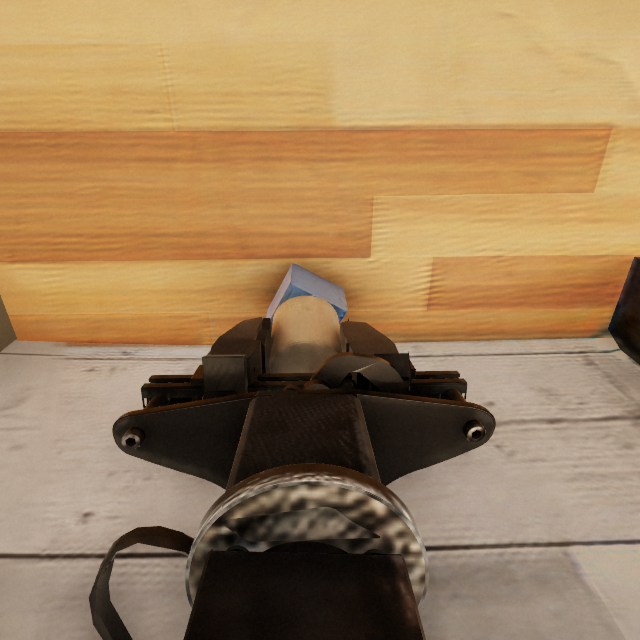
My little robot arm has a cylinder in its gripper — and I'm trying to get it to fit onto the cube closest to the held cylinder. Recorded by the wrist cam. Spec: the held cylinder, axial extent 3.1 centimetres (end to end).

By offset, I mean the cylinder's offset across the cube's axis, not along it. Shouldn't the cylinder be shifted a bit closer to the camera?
No
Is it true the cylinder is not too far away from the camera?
Yes
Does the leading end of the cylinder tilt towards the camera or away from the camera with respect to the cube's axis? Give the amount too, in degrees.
11 degrees towards
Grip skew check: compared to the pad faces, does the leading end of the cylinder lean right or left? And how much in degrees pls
0 degrees
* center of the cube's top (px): [305, 323]
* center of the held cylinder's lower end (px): [305, 321]
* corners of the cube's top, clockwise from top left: [291, 283], [348, 311], [318, 359], [263, 334]
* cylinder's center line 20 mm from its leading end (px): [306, 351]
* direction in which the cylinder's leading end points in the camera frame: [-0.03, -0.61, 0.79]
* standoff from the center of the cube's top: 7 mm
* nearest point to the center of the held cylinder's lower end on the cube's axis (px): [305, 330]
